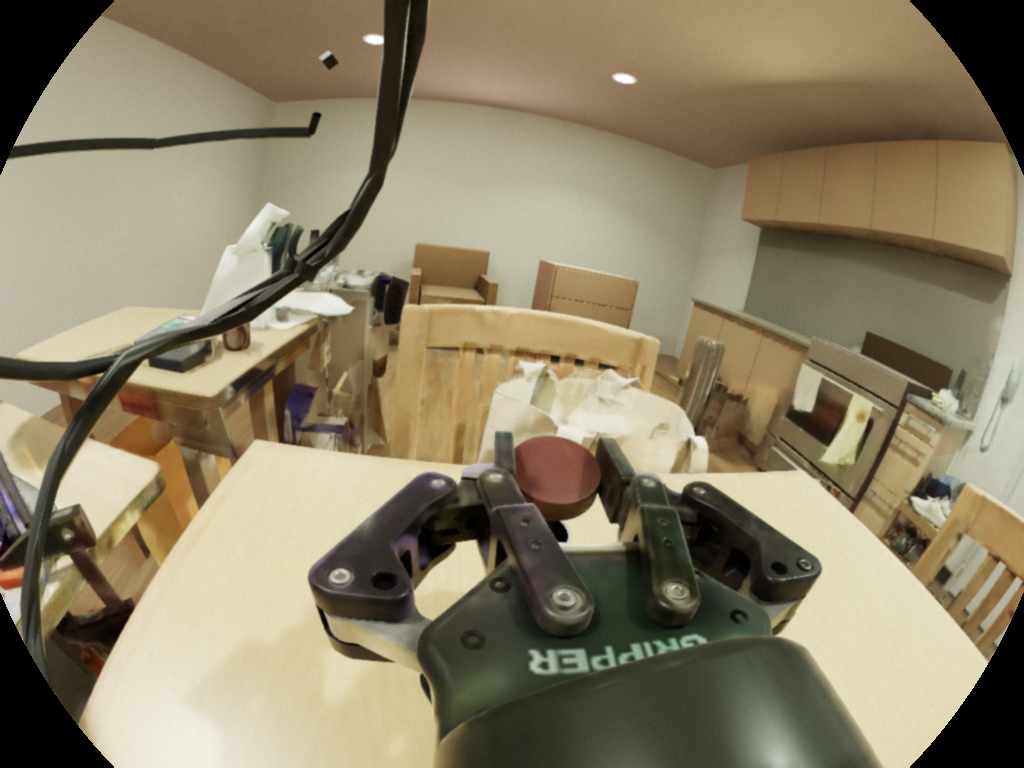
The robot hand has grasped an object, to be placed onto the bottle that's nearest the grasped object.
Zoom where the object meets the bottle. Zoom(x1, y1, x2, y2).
zoom(430, 390, 660, 620)
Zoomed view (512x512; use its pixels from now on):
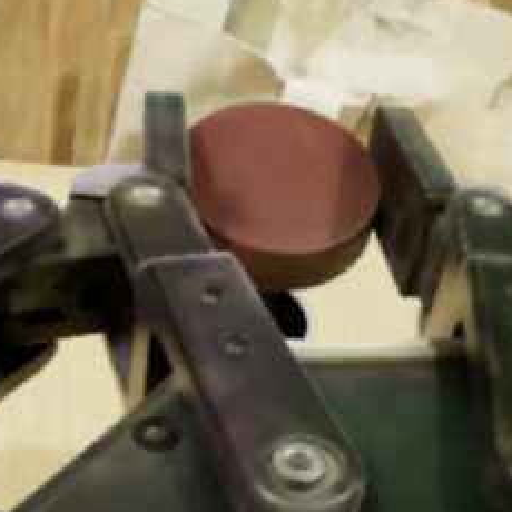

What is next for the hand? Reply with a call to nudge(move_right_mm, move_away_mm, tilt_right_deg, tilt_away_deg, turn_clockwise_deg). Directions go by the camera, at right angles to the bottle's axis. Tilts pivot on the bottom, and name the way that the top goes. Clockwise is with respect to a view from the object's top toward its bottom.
nudge(0.3, 7.8, 0, 14, 0)
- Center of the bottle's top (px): (242, 313)
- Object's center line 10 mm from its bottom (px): (278, 173)
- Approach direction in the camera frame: [-0.16, 0.92, 0.36]
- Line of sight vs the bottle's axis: 48°
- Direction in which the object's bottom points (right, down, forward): [-0.10, 0.82, 0.56]
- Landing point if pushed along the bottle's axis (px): (234, 334)
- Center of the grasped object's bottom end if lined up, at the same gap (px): (277, 187)
